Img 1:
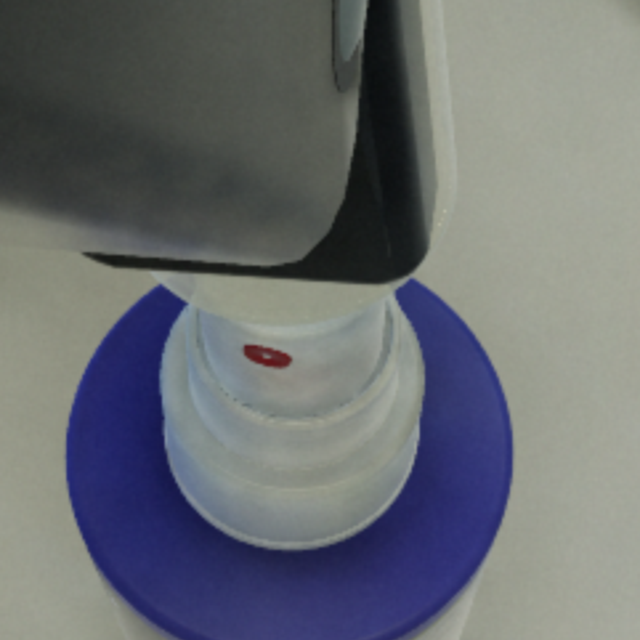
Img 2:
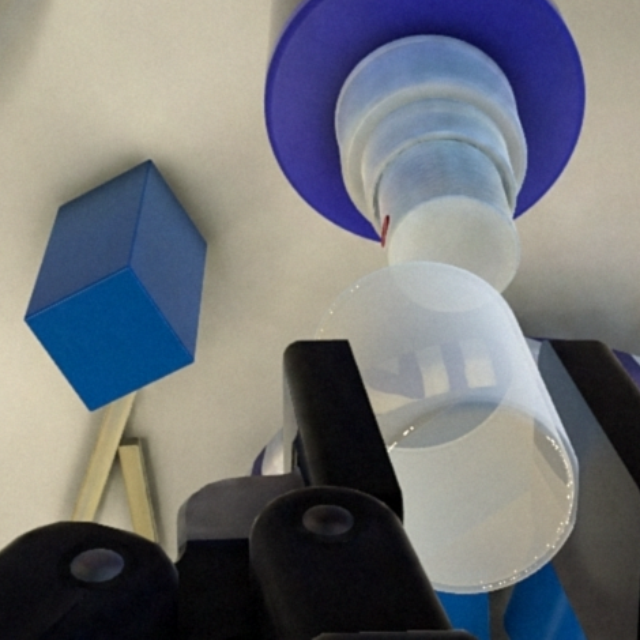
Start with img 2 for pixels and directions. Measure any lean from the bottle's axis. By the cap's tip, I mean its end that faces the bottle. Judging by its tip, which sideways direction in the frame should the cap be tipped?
Right
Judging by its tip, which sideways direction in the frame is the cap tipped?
Left
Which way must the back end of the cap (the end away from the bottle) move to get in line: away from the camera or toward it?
Away from the camera
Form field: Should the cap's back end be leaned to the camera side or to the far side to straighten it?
The back end should be leaned 4.7° to the far side.
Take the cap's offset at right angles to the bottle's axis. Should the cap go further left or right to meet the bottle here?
right
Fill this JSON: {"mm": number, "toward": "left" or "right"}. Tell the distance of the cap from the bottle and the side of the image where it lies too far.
{"mm": 6.2, "toward": "left"}
